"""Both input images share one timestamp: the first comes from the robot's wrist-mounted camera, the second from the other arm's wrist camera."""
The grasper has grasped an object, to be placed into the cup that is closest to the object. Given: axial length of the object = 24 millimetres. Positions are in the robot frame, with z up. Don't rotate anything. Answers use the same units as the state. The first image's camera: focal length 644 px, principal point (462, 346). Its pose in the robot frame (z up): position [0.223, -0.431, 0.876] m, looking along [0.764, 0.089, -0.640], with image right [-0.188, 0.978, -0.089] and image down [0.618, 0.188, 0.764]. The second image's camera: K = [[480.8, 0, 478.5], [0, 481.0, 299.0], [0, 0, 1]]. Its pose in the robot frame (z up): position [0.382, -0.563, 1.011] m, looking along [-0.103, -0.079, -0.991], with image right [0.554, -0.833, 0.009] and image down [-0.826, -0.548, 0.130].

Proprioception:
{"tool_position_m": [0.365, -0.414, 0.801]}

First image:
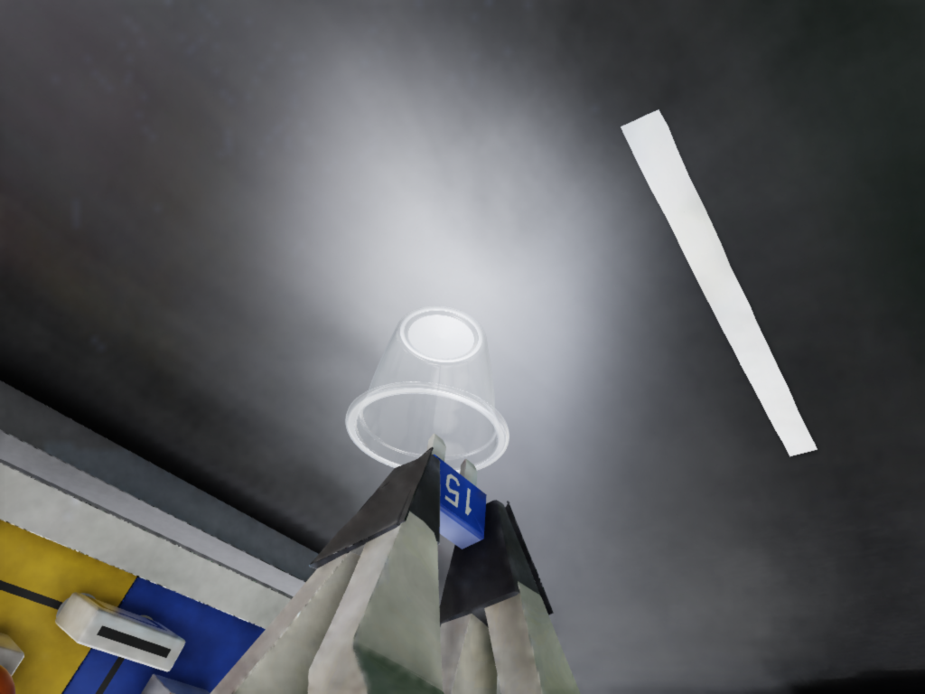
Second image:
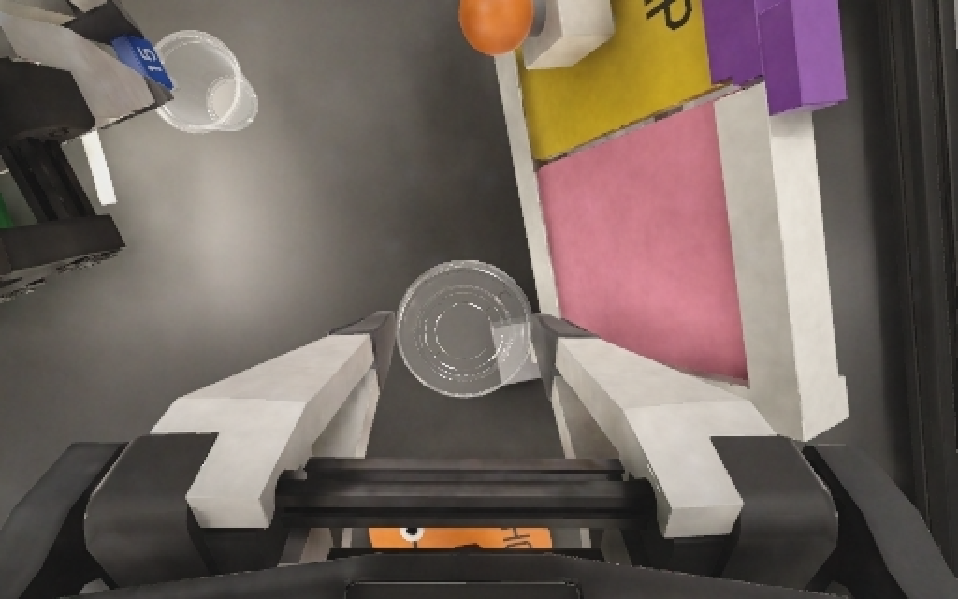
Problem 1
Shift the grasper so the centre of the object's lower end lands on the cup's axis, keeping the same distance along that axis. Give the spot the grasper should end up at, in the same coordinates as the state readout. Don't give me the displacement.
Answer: [0.366, -0.422, 0.801]
